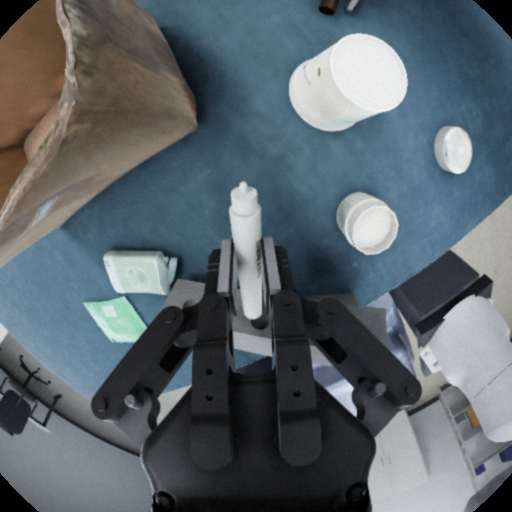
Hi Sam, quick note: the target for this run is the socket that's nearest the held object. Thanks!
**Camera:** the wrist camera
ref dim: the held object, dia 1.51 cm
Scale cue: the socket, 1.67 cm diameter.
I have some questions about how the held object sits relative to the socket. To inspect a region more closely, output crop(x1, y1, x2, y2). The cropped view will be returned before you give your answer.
crop(200, 260, 300, 360)
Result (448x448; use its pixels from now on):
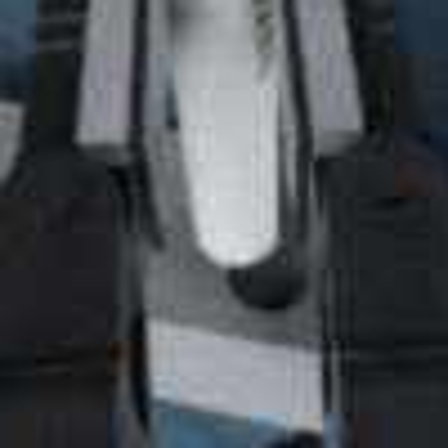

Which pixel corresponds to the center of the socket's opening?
(270, 272)

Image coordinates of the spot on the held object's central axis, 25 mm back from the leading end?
(231, 162)

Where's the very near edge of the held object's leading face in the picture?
(246, 266)

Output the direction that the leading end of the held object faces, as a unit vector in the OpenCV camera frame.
[0.03, 0.65, 0.76]

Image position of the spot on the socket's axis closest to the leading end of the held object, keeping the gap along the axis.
(264, 248)

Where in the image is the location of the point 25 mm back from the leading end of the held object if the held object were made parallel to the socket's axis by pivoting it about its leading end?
(215, 156)

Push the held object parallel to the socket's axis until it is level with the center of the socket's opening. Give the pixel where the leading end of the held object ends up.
(244, 254)

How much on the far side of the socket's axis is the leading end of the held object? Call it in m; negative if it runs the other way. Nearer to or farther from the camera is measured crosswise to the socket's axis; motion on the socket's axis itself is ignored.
0.005

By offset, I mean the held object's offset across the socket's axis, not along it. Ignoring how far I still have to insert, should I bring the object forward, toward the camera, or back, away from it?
I should bring it forward.

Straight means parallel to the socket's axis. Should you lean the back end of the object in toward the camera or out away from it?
away

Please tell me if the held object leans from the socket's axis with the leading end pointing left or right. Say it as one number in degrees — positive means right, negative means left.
-5

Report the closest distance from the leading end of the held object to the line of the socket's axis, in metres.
0.007
